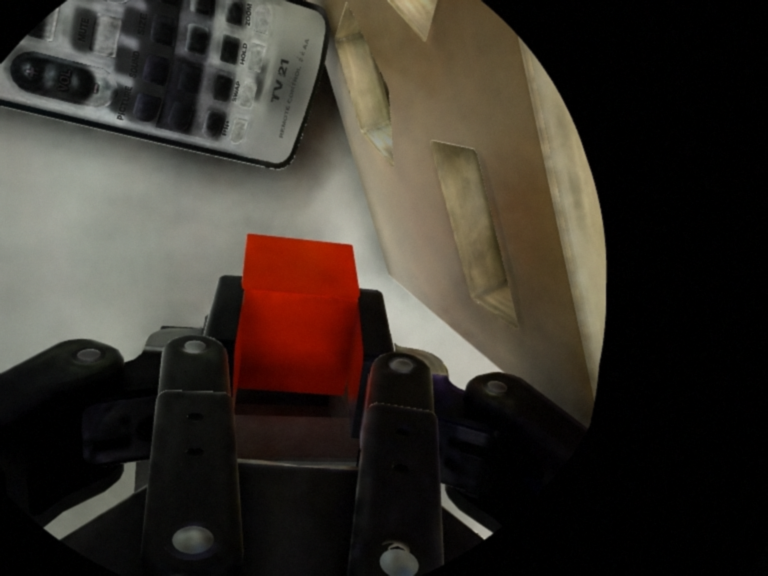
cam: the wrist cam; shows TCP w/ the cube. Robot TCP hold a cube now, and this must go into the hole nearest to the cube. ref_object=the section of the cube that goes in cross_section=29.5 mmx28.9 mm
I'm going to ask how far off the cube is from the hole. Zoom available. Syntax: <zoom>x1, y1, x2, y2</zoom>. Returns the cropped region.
<zoom>160, 220, 410, 470</zoom>
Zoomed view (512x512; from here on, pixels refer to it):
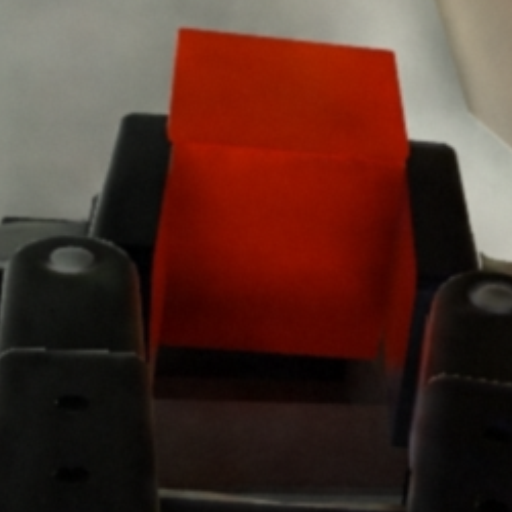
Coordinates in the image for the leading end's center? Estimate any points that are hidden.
(263, 284)
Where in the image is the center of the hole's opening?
(257, 354)
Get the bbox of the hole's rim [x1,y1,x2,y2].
[137, 307, 390, 405]
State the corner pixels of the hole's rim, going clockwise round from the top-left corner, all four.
(137, 307), (351, 316), (390, 405), (144, 398)
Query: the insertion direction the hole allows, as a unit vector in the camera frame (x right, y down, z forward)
[-0.13, 0.97, 0.23]
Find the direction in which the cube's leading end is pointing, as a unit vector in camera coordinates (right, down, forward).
[-0.18, 0.85, 0.49]
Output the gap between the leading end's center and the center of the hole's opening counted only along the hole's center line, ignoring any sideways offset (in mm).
8.9 mm
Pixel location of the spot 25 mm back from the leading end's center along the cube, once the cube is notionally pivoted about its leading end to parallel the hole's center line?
(283, 103)
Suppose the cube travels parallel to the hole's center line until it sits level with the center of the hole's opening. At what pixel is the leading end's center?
(257, 346)
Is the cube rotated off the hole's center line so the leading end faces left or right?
Left
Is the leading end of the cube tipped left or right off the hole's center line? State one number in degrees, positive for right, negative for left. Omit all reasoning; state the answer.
-1.6
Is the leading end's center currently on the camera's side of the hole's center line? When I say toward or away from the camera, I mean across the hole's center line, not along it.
No
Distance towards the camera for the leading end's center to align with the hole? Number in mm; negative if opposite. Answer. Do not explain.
2.7
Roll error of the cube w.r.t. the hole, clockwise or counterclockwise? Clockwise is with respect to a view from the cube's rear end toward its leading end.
Clockwise
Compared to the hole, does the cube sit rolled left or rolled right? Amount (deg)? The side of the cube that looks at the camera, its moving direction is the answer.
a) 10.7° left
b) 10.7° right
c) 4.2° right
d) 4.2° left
d
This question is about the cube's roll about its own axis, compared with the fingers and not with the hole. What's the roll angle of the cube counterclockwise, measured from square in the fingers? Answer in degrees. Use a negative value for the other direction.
1.8
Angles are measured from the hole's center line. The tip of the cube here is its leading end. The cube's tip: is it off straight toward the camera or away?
Away, by 16.8°.
